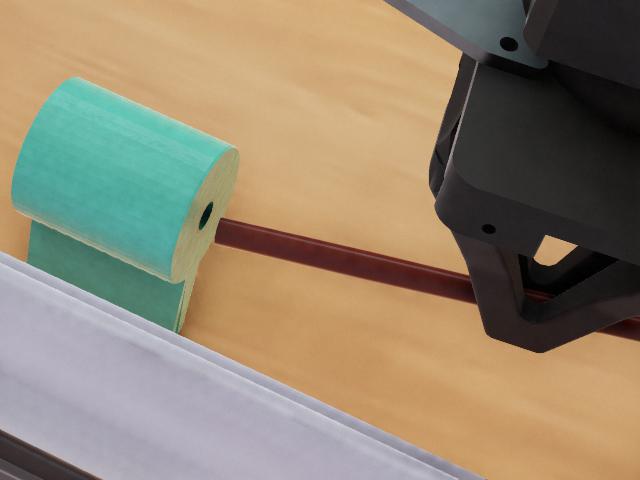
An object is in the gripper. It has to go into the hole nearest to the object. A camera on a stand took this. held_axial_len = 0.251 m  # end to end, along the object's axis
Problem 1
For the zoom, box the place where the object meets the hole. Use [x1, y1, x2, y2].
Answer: [150, 150, 340, 340]
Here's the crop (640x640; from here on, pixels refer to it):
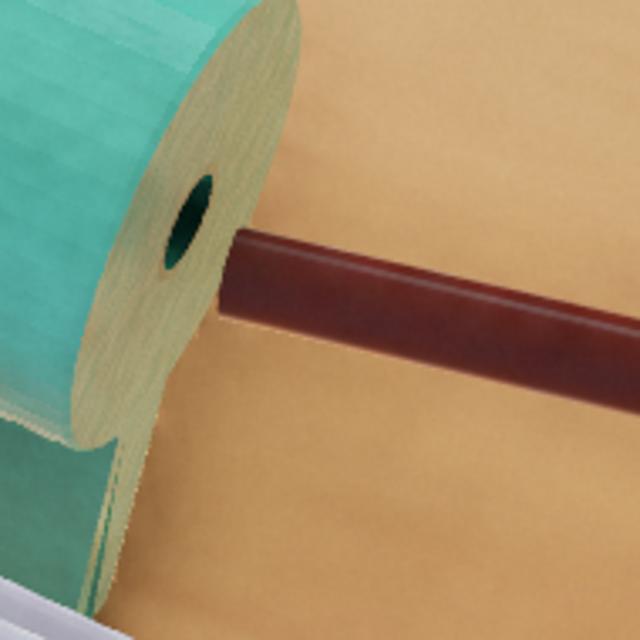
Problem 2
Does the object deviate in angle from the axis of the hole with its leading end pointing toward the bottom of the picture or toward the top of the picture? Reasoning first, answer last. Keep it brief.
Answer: Leading end at (230, 272)
20 mm back along its center line: (510, 337)
If it were straight, that would be at (490, 389)
The difference has a component of 55.7 px toward the top of the picture
At about 14.61 px/mm, that's 55.7 / 14.61 = 3.8 mm
Its rear end leans asin(3.8 / 20) = 11° that way, so its leading end points toward the bottom of the picture
Answer: down
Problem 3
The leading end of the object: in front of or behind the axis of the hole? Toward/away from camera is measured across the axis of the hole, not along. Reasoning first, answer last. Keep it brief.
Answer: Leading end at (230, 272), hole at (188, 221)
Gap along the axis ≈ 4.8 mm
Pushed straight in, it lands at (168, 243)
Its miss has a component of 9.4 px toward the viewer
Scale that way ≈ 3.37 px/mm
Offset = 9.4 / 3.37 = 2.8 mm
Answer: in front
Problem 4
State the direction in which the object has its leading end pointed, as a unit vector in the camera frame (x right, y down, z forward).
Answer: [-0.97, -0.22, 0.12]
